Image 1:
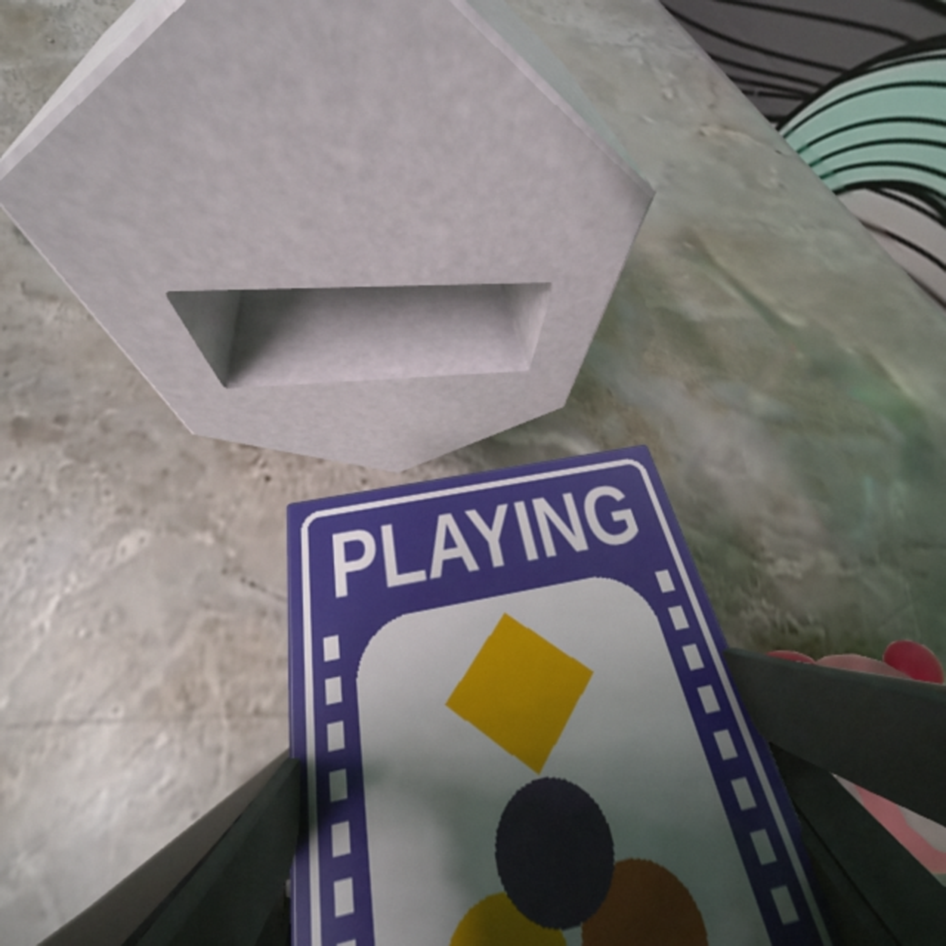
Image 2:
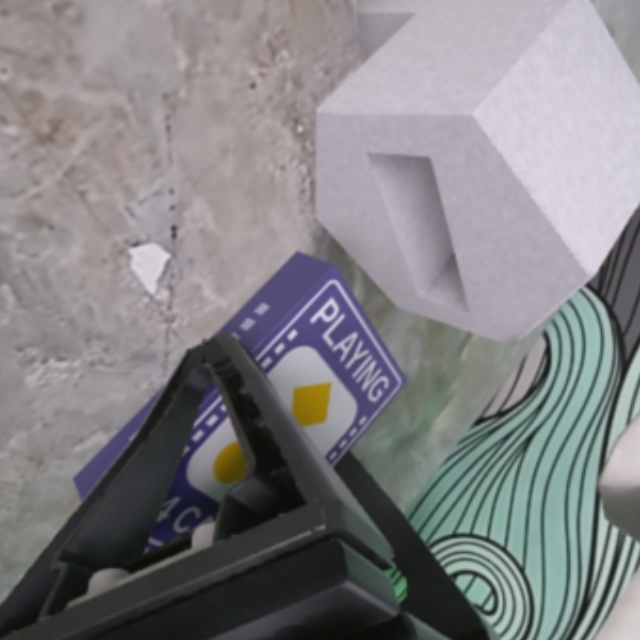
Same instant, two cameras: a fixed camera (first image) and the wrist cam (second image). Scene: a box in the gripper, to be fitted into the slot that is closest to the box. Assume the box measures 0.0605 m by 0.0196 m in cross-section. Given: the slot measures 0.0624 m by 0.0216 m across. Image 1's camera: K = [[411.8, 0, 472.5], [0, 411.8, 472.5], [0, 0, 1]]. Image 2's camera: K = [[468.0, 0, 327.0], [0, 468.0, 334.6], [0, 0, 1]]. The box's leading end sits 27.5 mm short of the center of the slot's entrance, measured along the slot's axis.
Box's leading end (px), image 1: (472, 492)
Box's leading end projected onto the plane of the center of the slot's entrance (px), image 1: (452, 381)
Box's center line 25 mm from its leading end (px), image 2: (307, 375)
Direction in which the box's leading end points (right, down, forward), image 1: [-0.19, -0.90, 0.39]
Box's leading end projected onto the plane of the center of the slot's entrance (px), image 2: (402, 264)
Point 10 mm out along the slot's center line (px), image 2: (405, 262)
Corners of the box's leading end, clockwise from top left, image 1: (284, 502), (648, 441), (610, 485), (323, 535)
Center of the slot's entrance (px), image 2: (423, 240)
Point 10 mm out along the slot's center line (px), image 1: (382, 378)
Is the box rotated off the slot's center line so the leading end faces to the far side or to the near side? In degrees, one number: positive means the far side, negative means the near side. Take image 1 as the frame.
-6
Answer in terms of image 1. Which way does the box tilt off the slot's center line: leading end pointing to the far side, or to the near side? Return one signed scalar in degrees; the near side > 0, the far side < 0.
6
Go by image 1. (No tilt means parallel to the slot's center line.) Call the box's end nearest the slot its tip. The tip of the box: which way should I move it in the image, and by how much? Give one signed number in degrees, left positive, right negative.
-2°
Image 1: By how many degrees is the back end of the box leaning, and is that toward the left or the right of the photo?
2°, toward the right.
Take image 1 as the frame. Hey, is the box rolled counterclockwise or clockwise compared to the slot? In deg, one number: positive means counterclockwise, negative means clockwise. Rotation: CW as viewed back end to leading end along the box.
5
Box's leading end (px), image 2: (357, 320)
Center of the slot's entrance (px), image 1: (379, 338)
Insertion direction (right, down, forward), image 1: [-0.16, -0.86, 0.49]
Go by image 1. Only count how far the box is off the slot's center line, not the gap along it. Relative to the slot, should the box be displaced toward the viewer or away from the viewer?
Toward the viewer
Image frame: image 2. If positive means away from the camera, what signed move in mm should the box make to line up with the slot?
-19 mm
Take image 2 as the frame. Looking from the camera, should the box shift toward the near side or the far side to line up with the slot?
Near side
